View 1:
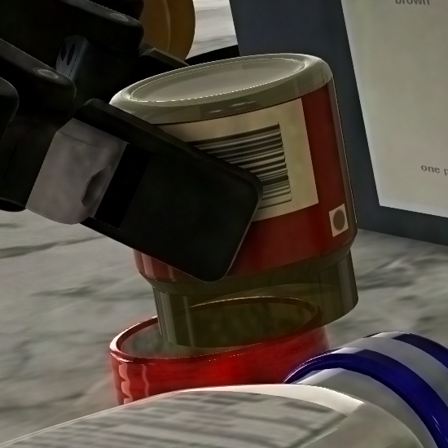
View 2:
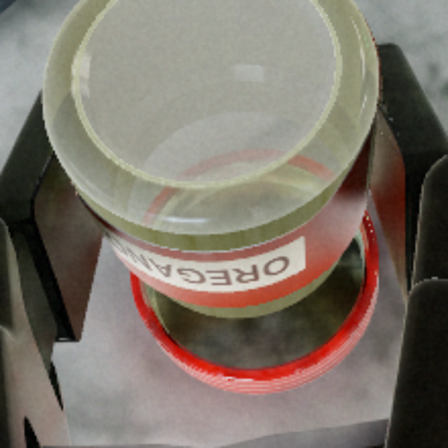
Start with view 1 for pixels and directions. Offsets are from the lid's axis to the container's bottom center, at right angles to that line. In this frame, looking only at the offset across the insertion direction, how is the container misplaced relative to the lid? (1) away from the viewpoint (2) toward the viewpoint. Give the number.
2
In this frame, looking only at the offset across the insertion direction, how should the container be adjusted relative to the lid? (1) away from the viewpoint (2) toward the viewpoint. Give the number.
1
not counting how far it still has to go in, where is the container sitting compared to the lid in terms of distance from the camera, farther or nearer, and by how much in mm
nearer, 0.8 mm
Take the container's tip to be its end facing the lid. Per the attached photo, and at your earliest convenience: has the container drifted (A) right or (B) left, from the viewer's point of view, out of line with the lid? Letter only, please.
A
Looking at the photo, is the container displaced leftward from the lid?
No
